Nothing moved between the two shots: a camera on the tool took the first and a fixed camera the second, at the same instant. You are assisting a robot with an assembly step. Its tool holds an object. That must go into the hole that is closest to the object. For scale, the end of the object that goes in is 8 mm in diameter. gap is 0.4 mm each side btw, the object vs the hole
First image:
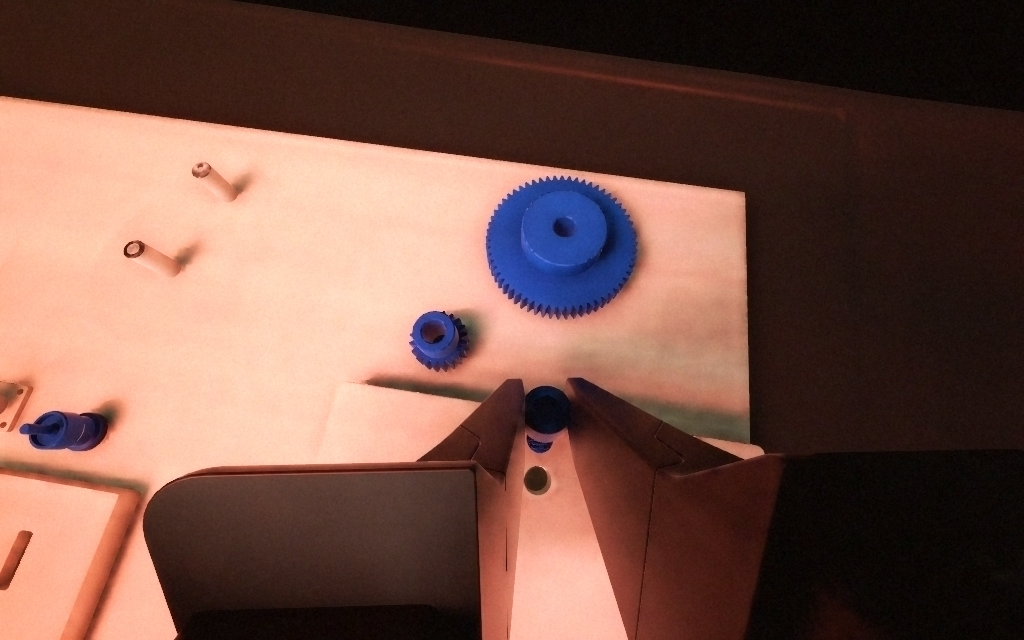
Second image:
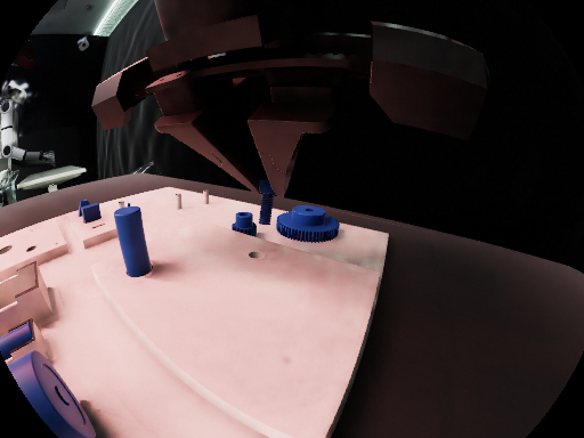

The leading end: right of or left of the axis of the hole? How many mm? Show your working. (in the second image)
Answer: Leading end at (264, 223), hole at (255, 254)
Gap along the axis ≈ 16.5 mm
Pushed straight in, it lands at (263, 246)
Its miss has a component of 7.9 px right
Scale that way ≈ 1.53 px/mm
Offset = 7.9 / 1.53 = 5.2 mm
Answer: Right, 5.2 mm
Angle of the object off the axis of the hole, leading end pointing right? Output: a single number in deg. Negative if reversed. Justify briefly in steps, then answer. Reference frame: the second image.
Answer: Leading end at (264, 223)
20 mm back along its center line: (268, 193)
If it were straight, that would be at (265, 193)
The difference has a component of 3.3 px right
At about 1.58 px/mm, that's 3.3 / 1.58 = 2.1 mm
Its rear end leans asin(2.1 / 20) = 6° that way, so its leading end points left
Answer: -6
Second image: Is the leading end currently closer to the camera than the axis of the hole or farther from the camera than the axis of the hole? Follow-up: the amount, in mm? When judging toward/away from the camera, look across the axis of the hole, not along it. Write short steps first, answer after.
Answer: Leading end at (264, 223), hole at (255, 254)
Gap along the axis ≈ 16.5 mm
Pushed straight in, it lands at (263, 246)
Its miss has a component of 8.1 px farther from the camera
Scale that way ≈ 0.71 px/mm
Offset = 8.1 / 0.71 = 11.4 mm
Answer: Farther, 11.4 mm
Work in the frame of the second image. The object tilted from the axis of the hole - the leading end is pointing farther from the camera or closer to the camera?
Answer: Closer
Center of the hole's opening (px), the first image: (537, 480)
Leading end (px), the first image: (539, 439)
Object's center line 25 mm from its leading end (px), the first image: (545, 412)
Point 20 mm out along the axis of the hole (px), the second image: (256, 225)
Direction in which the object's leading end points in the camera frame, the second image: [-0.14, 0.98, 0.10]
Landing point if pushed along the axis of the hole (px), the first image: (536, 440)
